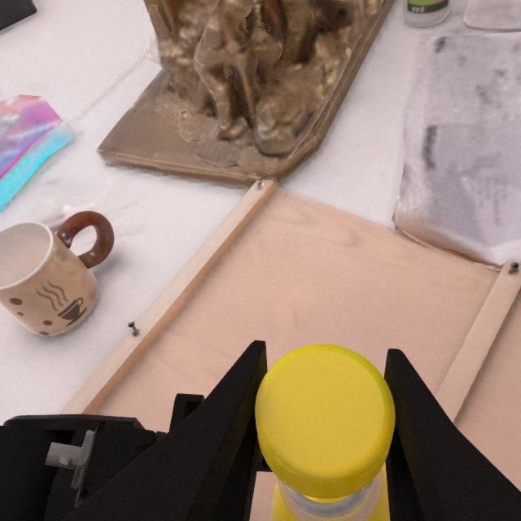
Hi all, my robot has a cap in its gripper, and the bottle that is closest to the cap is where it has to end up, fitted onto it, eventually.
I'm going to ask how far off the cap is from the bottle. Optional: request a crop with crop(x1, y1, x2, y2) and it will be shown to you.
crop(210, 291, 440, 521)
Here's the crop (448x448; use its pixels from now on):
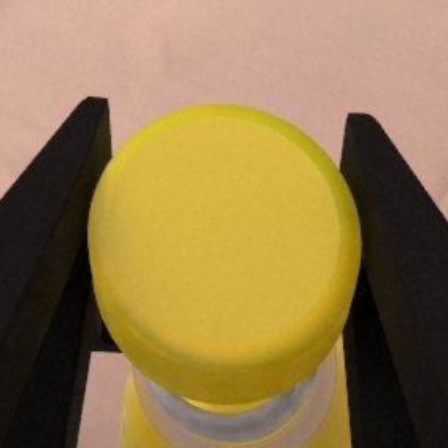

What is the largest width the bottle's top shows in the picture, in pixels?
180 px

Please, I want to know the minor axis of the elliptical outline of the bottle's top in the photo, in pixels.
171 px

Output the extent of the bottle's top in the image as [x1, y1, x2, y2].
[138, 246, 310, 425]

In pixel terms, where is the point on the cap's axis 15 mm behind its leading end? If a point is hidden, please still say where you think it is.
(222,231)

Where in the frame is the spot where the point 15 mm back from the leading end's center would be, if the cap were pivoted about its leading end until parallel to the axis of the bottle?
(206,227)

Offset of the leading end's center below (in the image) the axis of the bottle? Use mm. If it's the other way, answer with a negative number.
-0.5

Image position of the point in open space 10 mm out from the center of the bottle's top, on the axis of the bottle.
(214,313)

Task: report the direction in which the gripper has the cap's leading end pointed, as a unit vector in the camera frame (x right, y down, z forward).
[0.09, 0.56, 0.83]

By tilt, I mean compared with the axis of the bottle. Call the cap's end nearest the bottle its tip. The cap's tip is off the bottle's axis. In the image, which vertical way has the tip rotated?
Up

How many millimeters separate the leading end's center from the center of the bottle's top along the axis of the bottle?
Hard to tell from nearly end-on: about 17 to 33 mm. A look from the side would settle it.

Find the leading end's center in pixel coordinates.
(220,268)

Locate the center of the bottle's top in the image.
(222,331)

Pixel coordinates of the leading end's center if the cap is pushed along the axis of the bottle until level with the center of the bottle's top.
(240,327)

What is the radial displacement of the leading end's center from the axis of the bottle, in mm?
2.7 mm
